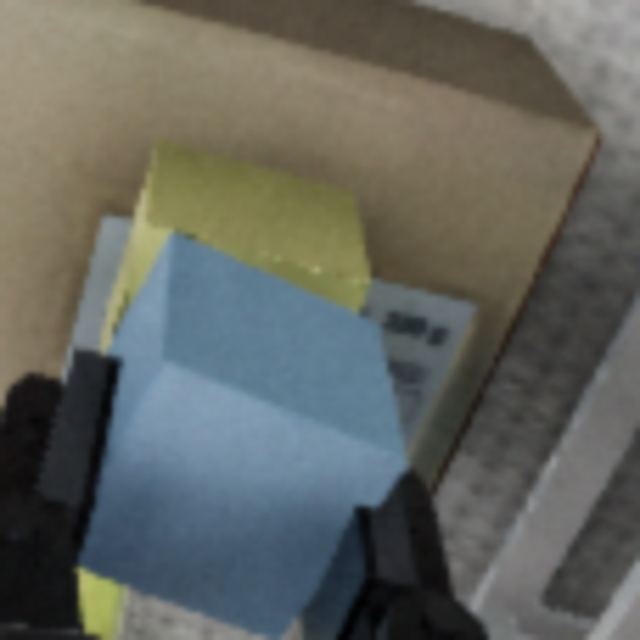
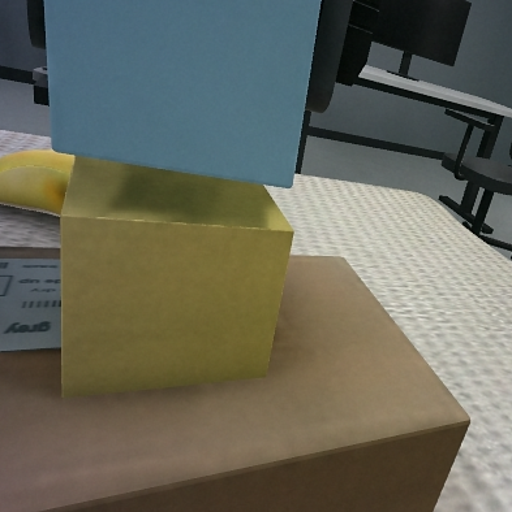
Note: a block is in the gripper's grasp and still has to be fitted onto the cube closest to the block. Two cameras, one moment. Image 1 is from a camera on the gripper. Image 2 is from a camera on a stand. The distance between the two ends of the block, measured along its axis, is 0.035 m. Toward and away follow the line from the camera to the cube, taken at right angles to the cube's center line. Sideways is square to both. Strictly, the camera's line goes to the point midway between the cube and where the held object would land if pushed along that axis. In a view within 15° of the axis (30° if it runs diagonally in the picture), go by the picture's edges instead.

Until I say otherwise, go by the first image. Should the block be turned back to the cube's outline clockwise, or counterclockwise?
counterclockwise
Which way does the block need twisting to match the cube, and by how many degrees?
Counterclockwise, 10°
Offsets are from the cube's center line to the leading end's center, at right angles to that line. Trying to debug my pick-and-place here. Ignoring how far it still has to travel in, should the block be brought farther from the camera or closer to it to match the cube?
Farther
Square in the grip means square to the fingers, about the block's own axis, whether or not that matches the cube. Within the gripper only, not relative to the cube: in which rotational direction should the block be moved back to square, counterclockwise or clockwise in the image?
Counterclockwise
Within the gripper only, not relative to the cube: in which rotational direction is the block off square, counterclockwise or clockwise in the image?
Clockwise
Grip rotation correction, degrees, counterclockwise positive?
+11°
